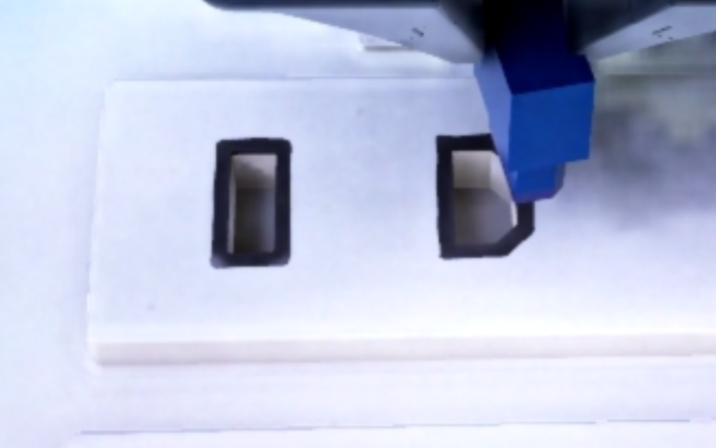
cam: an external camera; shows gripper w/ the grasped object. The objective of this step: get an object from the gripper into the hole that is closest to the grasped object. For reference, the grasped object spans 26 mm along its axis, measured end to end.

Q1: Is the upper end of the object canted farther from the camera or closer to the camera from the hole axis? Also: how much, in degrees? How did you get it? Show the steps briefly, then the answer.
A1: If it were straight, the object would be seen about 35° from end-on
It's seen about 42° from end-on
Its upper end leans 42 - 35 = 7° farther from the camera, so its leading end points closer to the camera
=> farther, 7 degrees

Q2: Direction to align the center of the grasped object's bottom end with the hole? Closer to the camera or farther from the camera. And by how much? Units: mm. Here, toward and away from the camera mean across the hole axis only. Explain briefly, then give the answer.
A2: Leading end at (526, 159), hole at (484, 195)
Gap along the axis ≈ 17.9 mm
Pushed straight in, it lands at (522, 223)
Its miss has a component of 26.3 px closer to the camera
Scale that way ≈ 5.23 px/mm
Offset = 26.3 / 5.23 = 5.0 mm
=> farther, 5.0 mm

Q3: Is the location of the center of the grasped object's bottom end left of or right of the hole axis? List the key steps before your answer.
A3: Leading end at (526, 159), hole at (484, 195)
Gap along the axis ≈ 17.9 mm
Pushed straight in, it lands at (522, 223)
Its miss has a component of 38.9 px right
Scale that way ≈ 6.25 px/mm
Offset = 38.9 / 6.25 = 6.2 mm
=> right
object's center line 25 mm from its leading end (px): (533, 41)
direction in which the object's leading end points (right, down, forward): [-0.04, 0.64, 0.77]
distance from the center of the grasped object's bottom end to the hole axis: 8.0 mm
